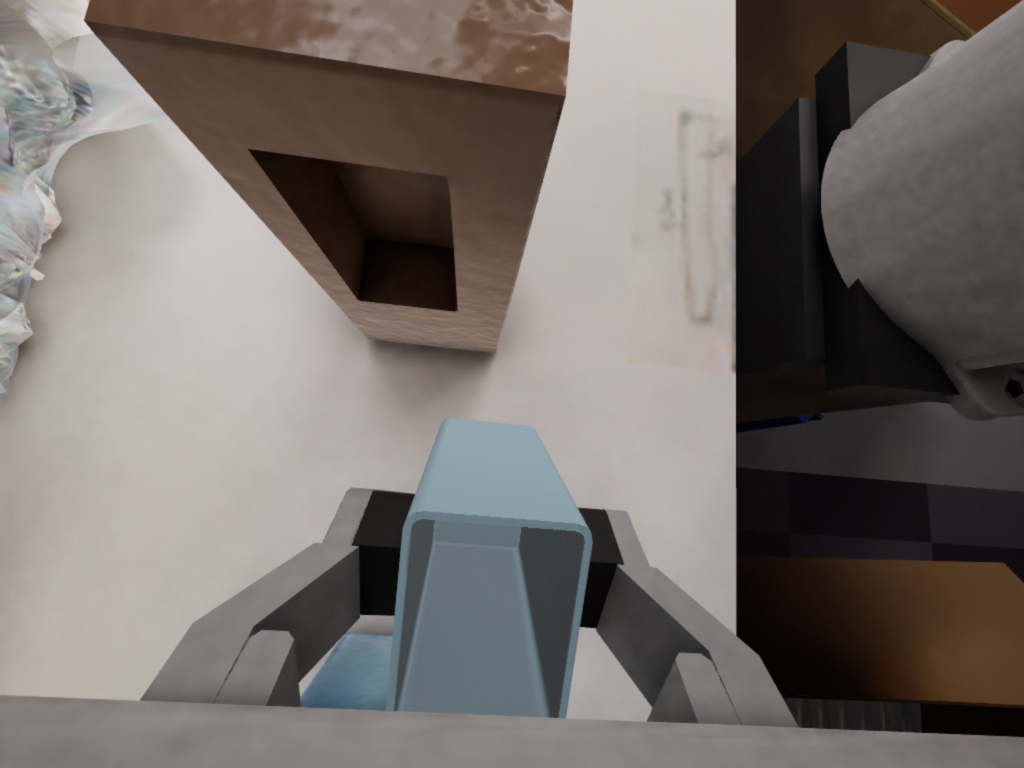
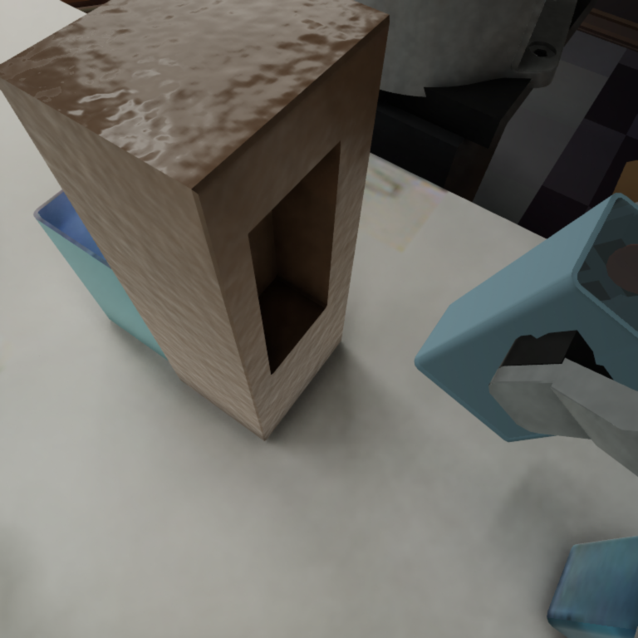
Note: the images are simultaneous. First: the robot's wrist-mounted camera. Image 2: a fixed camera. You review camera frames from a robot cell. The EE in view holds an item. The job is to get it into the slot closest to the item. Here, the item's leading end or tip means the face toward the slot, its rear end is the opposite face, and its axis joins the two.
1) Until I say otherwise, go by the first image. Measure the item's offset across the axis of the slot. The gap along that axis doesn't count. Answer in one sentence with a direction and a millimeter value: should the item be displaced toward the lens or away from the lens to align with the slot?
It should be displaced 1.1 mm toward the lens.
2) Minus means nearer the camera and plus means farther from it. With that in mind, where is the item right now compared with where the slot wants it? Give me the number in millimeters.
+1.1 mm
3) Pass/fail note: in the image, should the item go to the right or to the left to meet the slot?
To the left
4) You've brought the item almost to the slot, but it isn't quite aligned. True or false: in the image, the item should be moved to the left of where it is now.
True
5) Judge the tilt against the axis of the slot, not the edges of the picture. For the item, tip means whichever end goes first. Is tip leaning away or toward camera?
toward
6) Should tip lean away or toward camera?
away
